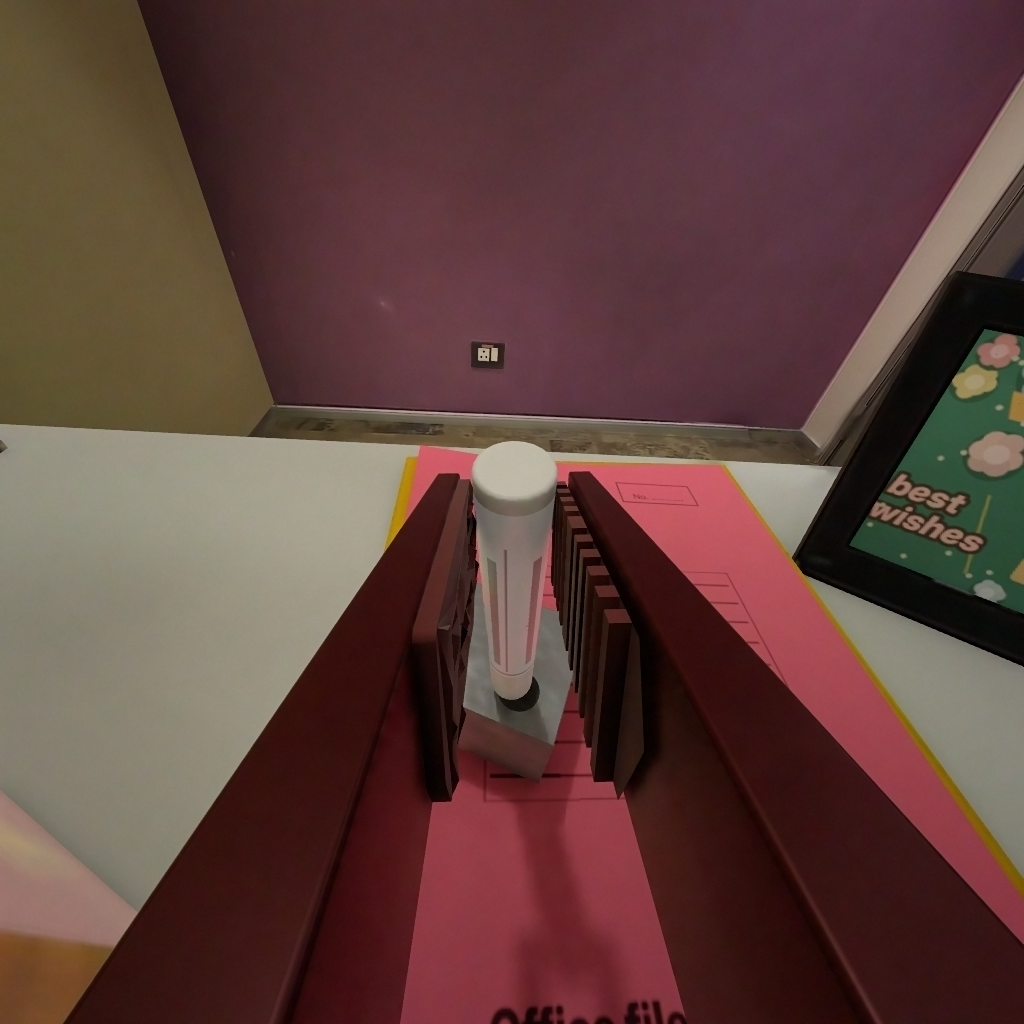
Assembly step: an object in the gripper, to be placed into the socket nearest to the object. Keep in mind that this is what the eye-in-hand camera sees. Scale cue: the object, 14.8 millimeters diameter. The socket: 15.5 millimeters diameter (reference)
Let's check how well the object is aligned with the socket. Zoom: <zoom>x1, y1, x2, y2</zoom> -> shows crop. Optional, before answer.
<zoom>400, 560, 620, 780</zoom>
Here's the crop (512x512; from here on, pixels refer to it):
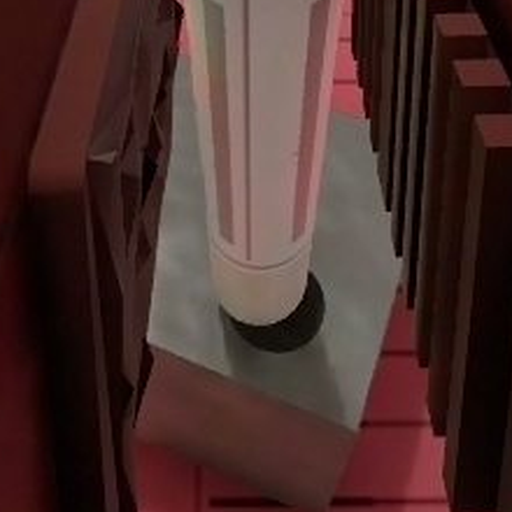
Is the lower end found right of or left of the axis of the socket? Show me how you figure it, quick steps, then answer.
Lower end at (259,277), socket at (276,302)
Gap along the axis ≈ 4.5 mm
Pushed straight in, it lands at (257,290)
Its miss has a component of 20.6 px left
Scale that way ≈ 6.35 px/mm
Offset = 20.6 / 6.35 = 3.2 mm
Final answer: left
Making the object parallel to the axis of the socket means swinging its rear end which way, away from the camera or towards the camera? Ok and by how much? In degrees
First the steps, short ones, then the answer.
If it were straight, the object would be seen about 26° from end-on
It's seen about 18° from end-on
Its rear end leans 26 - 18 = 8° towards the camera, so its lower end points away from the camera
Final answer: 8 deg away
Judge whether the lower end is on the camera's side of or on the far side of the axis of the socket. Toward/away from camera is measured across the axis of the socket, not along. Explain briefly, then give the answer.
Lower end at (259,277), socket at (276,302)
Gap along the axis ≈ 4.5 mm
Pushed straight in, it lands at (257,290)
Its miss has a component of 7.4 px away from the camera
Scale that way ≈ 6.19 px/mm
Offset = 7.4 / 6.19 = 1.2 mm
Final answer: far side
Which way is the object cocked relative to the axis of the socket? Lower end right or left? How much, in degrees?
3 deg right
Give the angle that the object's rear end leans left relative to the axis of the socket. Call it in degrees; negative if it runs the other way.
+3
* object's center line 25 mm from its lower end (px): (260,216)
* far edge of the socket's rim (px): (284,256)
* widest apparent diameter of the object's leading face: 96 px
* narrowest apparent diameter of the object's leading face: 93 px
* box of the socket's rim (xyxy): [227, 255, 325, 352]
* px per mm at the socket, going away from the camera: 6.2
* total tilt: 9 deg
